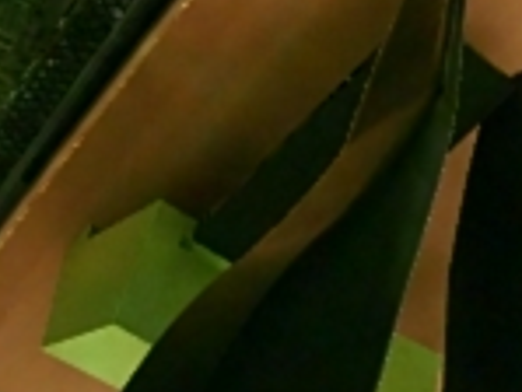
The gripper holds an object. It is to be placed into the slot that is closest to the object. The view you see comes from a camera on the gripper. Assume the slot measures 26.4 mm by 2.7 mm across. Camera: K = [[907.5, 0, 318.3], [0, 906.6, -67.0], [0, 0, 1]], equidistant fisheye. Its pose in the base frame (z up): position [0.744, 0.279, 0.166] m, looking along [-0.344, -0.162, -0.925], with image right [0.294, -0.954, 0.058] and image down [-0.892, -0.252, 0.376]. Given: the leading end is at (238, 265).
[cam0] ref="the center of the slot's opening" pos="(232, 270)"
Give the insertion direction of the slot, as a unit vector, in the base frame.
[-0.83, 0.36, -0.43]

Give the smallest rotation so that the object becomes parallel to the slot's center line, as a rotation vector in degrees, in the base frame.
[-10, -23, 1]

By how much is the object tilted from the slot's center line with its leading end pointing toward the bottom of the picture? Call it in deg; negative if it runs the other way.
17

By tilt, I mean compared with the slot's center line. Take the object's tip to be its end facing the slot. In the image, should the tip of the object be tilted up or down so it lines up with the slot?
up

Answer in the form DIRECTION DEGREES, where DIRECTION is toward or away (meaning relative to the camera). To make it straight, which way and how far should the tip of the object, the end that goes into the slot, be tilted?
away 20

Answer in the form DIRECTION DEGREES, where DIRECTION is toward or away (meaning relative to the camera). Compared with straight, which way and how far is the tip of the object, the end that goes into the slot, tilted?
toward 20

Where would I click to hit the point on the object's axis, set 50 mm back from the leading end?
(406, 109)

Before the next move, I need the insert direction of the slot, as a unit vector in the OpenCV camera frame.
[-0.61, 0.49, 0.62]

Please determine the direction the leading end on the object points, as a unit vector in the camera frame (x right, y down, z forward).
[-0.66, 0.71, 0.25]

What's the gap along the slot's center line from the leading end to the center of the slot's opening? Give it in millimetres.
2.0 mm

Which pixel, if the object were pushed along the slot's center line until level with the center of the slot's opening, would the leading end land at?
(232, 267)
